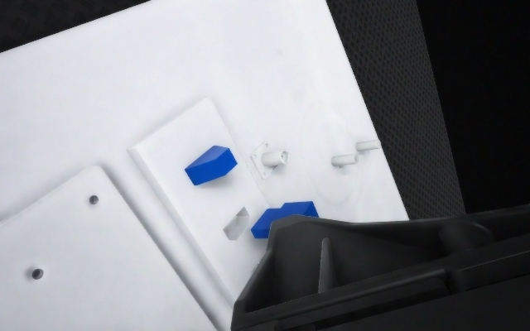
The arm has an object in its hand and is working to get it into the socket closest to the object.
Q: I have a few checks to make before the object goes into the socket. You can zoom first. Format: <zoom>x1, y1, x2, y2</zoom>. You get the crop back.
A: <zoom>210, 180, 310, 280</zoom>
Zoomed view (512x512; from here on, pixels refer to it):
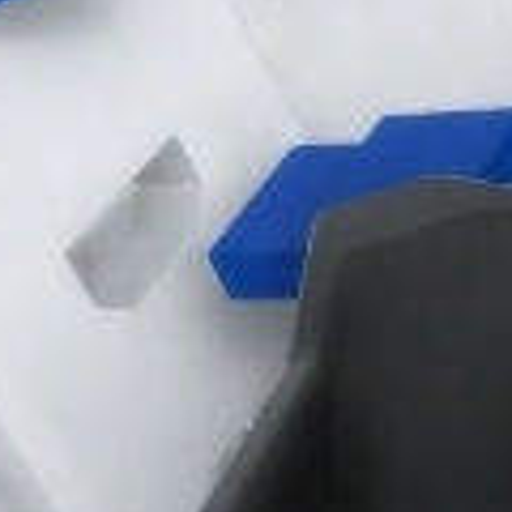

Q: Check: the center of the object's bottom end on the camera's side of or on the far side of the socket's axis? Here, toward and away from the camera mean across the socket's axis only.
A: Far side

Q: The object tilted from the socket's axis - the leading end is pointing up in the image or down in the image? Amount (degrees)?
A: 2° down

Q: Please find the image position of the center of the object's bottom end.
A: (268,232)

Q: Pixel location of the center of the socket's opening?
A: (146,231)

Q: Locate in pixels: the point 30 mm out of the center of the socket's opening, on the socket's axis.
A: (375,235)

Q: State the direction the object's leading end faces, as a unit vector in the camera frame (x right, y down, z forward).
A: [-0.78, 0.11, 0.61]

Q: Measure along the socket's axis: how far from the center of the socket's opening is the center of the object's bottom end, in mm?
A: 12 mm

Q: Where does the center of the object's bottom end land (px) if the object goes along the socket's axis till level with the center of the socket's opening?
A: (185,230)

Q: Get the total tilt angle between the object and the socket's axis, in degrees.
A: 5
